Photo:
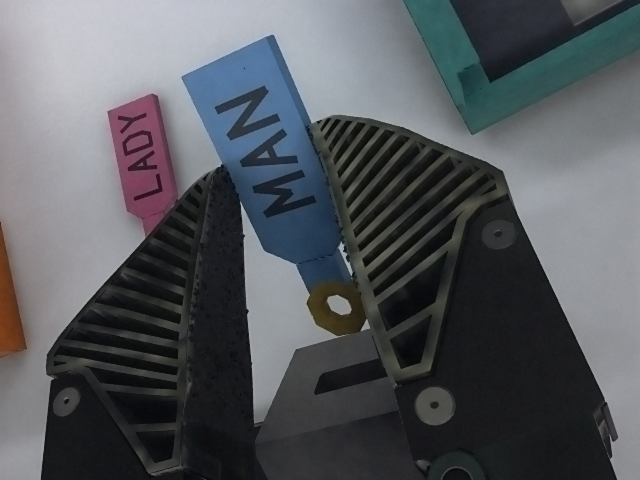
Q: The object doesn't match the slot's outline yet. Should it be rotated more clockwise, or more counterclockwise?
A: It should be rotated more counterclockwise.
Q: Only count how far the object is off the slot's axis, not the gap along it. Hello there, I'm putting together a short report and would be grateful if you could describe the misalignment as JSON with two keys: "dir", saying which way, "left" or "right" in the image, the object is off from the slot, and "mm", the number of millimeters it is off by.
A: {"dir": "right", "mm": 3.5}
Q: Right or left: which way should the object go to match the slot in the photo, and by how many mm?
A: Left, 3.5 mm
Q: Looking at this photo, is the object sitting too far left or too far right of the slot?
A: It's sitting too far right.
